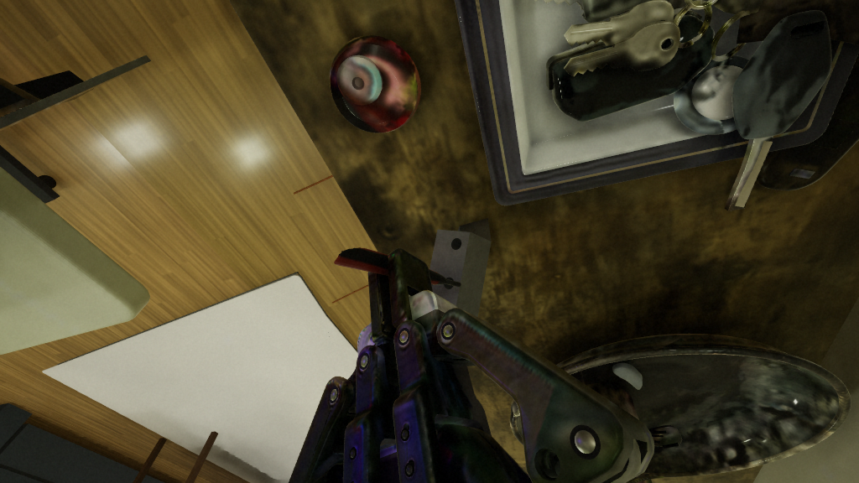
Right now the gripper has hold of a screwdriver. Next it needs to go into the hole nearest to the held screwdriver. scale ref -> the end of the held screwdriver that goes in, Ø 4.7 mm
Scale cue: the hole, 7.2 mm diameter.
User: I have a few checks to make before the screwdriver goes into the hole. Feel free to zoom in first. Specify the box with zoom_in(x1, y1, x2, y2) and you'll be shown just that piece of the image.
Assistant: zoom_in(410, 220, 510, 320)
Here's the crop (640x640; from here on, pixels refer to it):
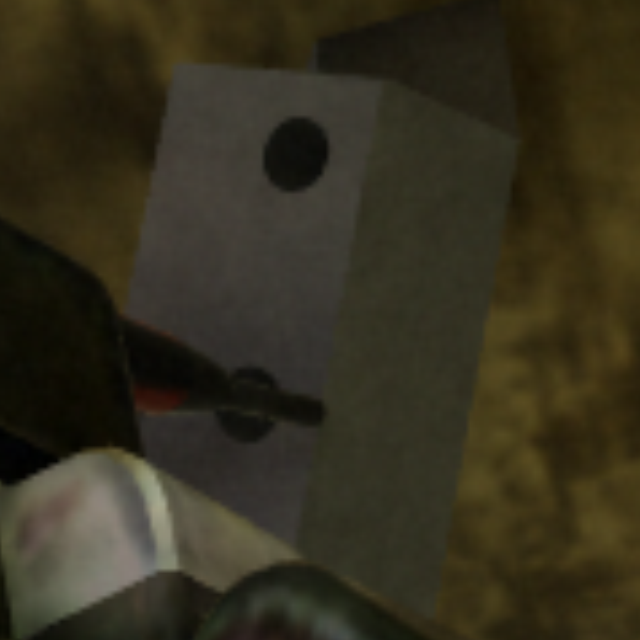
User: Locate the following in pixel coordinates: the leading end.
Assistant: (312, 412)
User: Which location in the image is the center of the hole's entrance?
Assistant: (248, 404)
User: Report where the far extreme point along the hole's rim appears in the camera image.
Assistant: (216, 397)
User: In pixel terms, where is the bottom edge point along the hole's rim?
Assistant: (240, 443)
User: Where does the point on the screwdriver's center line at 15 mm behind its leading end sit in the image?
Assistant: (221, 391)
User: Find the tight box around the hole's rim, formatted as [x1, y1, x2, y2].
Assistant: [215, 365, 281, 443]
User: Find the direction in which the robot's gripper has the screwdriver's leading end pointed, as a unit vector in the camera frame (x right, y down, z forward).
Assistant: [0.58, 0.22, 0.78]
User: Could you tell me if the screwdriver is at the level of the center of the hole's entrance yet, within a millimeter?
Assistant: Yes
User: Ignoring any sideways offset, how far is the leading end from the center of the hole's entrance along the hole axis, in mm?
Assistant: 0.0 mm
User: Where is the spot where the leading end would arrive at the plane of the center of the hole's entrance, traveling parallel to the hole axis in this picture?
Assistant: (312, 412)
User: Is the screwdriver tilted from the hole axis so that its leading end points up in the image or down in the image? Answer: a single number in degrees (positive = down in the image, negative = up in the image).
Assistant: 1
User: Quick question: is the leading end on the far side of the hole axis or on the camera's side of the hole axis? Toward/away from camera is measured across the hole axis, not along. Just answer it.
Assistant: Camera's side
